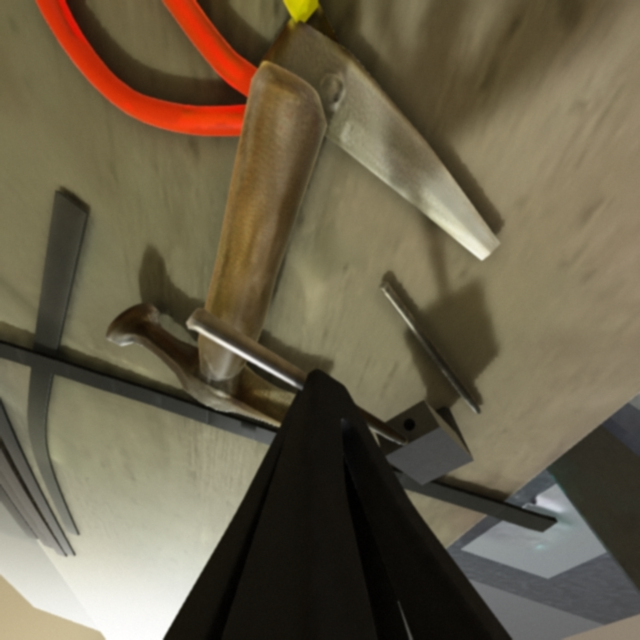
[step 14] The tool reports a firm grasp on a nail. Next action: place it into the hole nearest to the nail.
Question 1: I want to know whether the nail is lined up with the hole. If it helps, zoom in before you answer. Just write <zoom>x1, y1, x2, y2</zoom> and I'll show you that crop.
<zoom>350, 380, 450, 480</zoom>
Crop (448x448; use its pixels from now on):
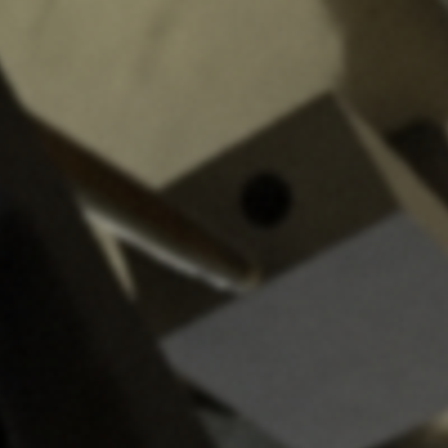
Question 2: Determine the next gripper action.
Tilt the nail's back end 4 degrees up in the image and 5 degrees away from the camera, pivoting on its leading end. Shift the nail 7 mm up in the image and 3 mm away from the camera. Then push it straight in.
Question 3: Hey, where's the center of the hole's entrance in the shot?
(265, 199)
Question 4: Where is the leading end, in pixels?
(241, 272)
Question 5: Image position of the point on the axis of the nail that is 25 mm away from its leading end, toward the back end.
(98, 187)
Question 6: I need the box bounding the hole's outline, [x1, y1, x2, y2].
[239, 172, 291, 227]
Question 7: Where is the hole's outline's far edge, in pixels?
(244, 183)
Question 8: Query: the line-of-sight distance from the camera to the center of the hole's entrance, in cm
11.7 cm
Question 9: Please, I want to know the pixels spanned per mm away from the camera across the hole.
9.7
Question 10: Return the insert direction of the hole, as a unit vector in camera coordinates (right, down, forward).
[0.66, 0.63, 0.41]
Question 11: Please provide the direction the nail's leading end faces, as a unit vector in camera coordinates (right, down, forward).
[0.66, 0.55, 0.50]
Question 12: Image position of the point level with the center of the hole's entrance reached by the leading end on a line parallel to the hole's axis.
(247, 276)
